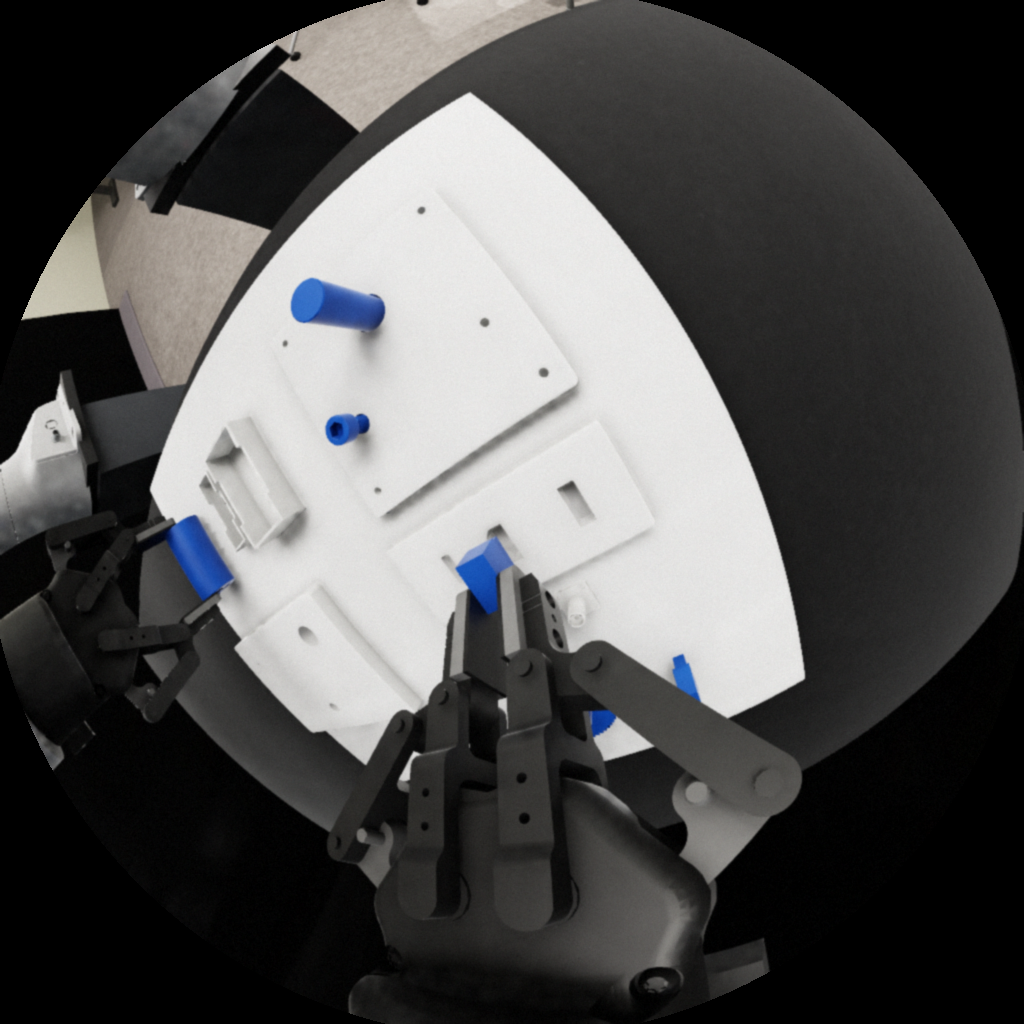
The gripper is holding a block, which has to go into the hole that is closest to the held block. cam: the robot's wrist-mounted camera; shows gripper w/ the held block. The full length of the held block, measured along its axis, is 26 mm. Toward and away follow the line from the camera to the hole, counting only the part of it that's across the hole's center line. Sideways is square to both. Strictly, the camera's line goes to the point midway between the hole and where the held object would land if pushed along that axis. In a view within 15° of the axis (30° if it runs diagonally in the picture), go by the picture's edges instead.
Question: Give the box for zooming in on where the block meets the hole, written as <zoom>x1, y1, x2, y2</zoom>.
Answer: <zoom>450, 500, 560, 610</zoom>
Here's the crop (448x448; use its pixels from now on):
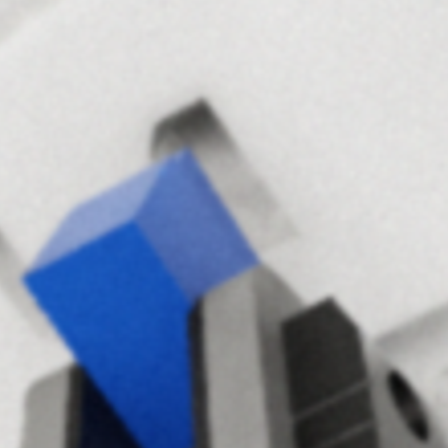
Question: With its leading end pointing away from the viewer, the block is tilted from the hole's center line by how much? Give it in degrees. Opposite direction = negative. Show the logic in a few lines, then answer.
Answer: If it were straight, the block would be seen about 30° from end-on
It's seen about 25° from end-on
Its rear end leans 30 - 25 = 5° toward the viewer, so its leading end points away from the viewer
Final answer: +5
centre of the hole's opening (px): [214, 188]
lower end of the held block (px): [198, 231]
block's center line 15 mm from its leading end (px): [168, 293]
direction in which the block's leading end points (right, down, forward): [0.15, -0.27, 0.95]
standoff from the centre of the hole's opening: 8.7 mm
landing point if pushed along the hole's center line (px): [215, 194]
